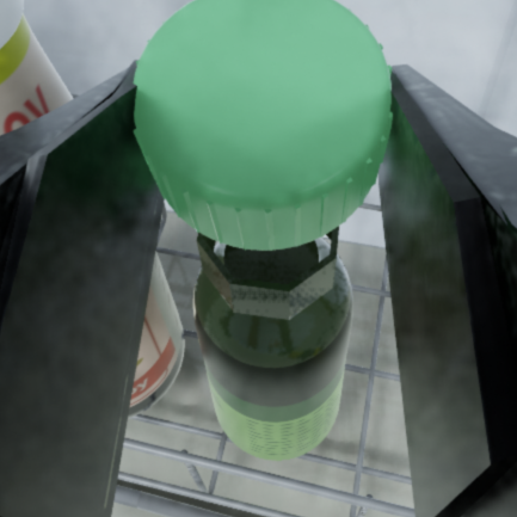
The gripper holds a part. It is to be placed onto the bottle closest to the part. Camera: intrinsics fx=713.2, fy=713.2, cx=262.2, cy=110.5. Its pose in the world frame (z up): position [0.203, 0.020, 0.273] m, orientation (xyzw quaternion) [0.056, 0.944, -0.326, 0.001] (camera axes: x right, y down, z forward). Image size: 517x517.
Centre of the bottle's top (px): [270, 223]
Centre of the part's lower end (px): [265, 139]
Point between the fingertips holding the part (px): [266, 59]
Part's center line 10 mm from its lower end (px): [262, 108]
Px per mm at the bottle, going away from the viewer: 4.2
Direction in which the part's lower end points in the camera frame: [0.04, 0.48, 0.87]
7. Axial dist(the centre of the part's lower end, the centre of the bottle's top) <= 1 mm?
No
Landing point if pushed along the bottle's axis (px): [272, 258]
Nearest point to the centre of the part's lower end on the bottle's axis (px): [263, 99]
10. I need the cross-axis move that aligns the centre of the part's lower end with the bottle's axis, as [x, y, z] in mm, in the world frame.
[-0.5, -8.1, 0.0]
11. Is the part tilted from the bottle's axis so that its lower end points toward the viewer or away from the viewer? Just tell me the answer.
Away
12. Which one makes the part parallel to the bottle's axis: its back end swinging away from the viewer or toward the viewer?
Away
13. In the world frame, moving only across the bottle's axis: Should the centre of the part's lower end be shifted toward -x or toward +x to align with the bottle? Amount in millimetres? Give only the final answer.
-x, 1 mm
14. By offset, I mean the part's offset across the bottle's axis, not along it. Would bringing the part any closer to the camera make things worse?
Yes
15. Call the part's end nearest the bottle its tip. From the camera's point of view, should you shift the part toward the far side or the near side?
The far side
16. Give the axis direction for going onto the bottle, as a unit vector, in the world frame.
[0.00, 0.00, -1.00]
